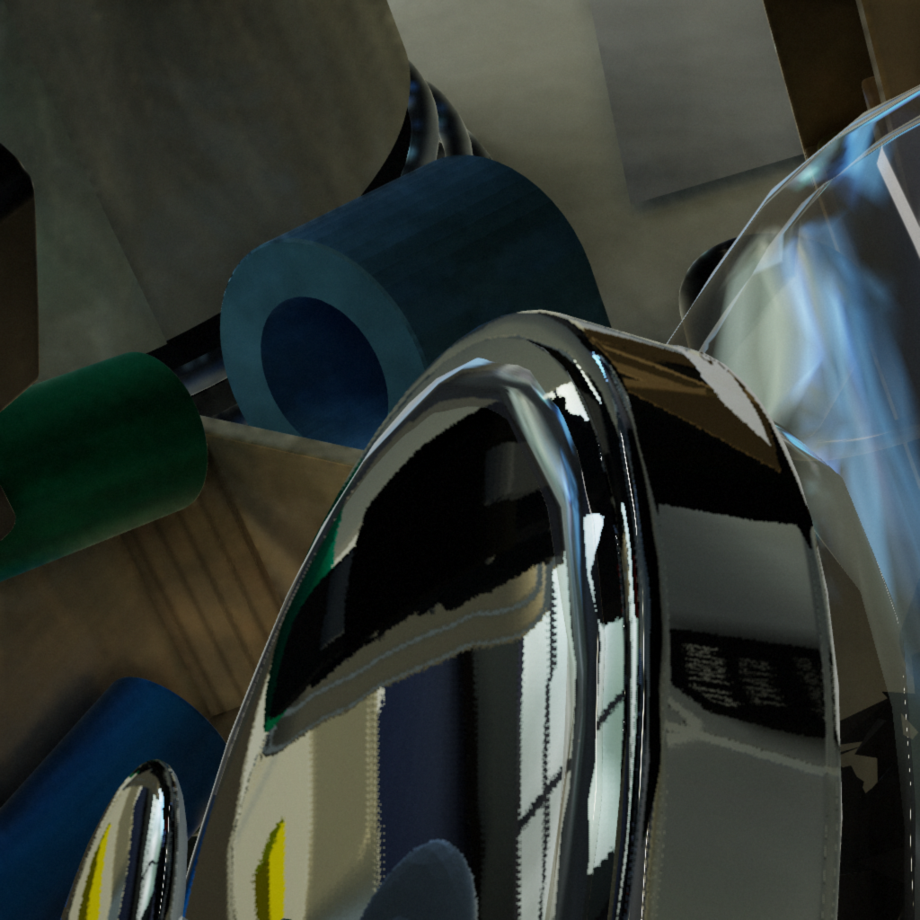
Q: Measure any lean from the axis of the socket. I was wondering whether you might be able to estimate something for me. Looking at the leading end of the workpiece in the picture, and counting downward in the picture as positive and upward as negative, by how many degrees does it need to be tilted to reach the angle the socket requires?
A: -6.4°
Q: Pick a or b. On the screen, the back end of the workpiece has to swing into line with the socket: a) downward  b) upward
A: a
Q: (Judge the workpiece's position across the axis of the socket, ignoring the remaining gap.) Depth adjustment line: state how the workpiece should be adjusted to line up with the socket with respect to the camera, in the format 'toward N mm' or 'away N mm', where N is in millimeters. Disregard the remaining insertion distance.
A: toward 1.6 mm
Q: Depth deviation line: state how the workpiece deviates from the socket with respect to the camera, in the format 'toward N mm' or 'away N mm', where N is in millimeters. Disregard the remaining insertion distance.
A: away 1.6 mm
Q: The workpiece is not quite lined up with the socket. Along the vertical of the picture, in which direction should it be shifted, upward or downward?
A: Downward
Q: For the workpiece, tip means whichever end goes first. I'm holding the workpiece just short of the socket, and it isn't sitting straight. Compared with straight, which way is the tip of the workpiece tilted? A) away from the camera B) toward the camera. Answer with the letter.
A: B
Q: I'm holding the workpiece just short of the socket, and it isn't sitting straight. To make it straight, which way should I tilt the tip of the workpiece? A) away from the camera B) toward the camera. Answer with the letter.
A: A
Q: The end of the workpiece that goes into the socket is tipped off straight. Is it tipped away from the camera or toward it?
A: toward
